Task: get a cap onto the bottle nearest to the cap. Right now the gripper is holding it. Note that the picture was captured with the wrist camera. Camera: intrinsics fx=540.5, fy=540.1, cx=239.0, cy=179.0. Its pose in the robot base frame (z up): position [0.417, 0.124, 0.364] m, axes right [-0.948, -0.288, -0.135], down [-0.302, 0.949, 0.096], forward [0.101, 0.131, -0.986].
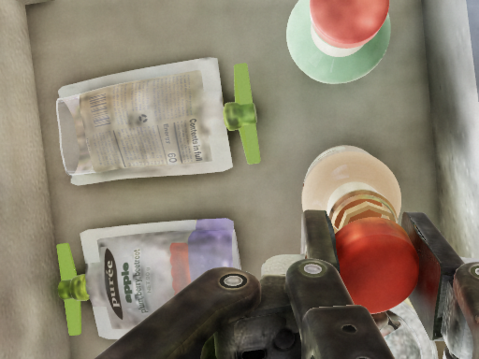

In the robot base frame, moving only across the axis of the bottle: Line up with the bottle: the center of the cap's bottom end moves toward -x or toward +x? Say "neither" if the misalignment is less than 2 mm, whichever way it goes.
-x
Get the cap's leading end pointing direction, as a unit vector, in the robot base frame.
[0.18, -0.17, -0.97]
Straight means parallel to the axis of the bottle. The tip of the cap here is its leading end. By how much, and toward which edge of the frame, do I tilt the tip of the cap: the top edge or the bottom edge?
12° toward the bottom edge
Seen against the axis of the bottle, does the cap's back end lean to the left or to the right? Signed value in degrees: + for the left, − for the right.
-7
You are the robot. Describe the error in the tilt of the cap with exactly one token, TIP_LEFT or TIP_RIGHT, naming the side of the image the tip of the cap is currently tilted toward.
TIP_LEFT
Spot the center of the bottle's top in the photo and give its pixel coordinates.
[370, 235]
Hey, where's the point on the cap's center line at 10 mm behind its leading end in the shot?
[374, 270]
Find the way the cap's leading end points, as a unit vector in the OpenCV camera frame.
[0.01, -0.31, 0.95]
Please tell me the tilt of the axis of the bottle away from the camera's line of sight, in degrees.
13
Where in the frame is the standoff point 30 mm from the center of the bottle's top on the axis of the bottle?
[380, 255]
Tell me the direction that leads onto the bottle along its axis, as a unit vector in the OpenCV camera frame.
[0.14, -0.10, 0.99]
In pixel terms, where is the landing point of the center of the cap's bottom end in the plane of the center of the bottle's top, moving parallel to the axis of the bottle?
[359, 236]
